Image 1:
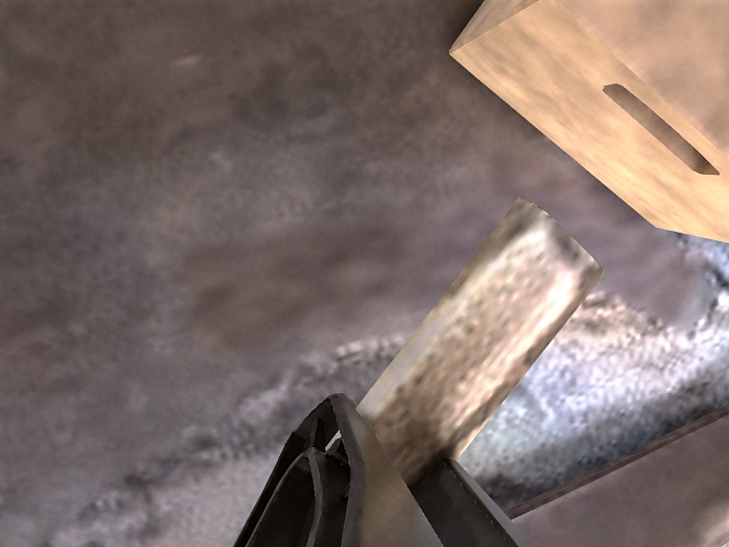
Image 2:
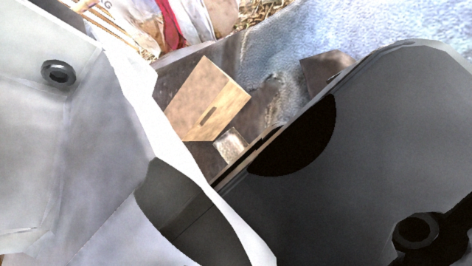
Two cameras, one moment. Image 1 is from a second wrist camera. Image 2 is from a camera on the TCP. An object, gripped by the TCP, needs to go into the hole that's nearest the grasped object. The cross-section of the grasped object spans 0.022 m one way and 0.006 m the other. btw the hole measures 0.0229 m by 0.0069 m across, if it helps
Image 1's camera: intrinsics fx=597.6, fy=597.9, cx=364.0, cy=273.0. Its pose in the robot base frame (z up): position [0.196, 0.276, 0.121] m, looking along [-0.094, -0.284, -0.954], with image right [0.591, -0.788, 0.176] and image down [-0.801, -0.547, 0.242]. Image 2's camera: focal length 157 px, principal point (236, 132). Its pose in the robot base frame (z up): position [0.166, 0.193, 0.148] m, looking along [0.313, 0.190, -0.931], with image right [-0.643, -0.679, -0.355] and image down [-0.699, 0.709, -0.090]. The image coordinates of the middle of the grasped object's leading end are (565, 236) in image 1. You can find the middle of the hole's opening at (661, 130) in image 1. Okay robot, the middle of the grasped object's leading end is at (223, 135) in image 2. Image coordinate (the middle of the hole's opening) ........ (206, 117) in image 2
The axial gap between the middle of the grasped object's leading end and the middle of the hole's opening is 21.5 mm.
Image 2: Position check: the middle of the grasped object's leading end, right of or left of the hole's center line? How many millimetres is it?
0 mm
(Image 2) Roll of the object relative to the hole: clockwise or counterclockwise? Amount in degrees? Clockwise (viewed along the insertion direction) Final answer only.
clockwise, 20°
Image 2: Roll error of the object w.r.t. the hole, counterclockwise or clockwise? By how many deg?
clockwise, 20°
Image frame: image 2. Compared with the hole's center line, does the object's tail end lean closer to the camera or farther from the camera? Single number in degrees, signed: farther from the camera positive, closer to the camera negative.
-1
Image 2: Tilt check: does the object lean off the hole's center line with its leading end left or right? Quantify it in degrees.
right, 1°
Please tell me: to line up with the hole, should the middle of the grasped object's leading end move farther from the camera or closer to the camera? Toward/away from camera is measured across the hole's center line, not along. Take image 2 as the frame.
closer
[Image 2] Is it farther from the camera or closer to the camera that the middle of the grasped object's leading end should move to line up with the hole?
closer
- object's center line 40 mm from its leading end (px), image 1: (416, 426)
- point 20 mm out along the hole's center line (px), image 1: (581, 234)
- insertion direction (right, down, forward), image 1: [0.59, -0.80, -0.09]
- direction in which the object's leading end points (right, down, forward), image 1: [0.60, -0.79, -0.07]
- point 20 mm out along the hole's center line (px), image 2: (221, 133)
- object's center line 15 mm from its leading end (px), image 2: (234, 149)
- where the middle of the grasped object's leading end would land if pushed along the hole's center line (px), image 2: (207, 118)
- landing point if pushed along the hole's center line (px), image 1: (648, 128)
